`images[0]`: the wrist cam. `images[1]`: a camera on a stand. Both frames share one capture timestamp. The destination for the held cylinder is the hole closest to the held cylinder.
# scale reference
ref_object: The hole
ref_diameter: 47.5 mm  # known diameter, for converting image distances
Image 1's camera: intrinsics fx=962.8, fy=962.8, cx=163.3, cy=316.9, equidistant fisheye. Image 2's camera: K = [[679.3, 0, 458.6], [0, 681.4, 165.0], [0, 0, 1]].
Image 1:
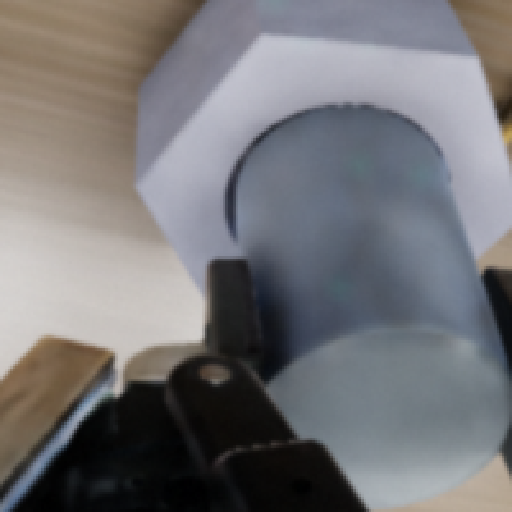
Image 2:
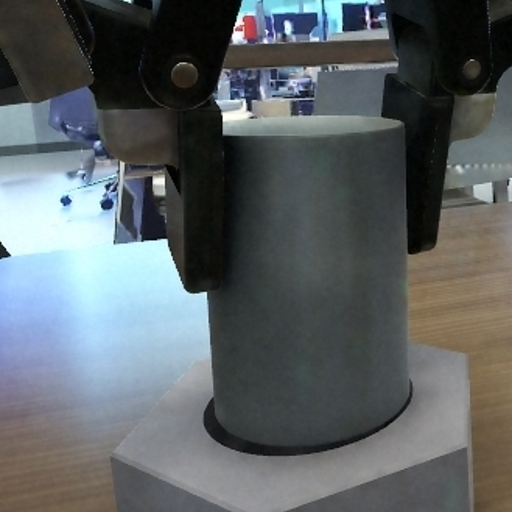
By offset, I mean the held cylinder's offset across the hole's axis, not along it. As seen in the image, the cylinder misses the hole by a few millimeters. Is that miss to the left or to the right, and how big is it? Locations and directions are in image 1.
To the right, 0.8 mm
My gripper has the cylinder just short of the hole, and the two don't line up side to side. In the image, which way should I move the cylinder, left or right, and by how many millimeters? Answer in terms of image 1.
Left, 0.8 mm
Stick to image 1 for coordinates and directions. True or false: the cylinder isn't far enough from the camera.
True
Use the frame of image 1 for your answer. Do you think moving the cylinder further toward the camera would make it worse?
Yes
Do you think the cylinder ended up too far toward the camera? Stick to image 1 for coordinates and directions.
Yes
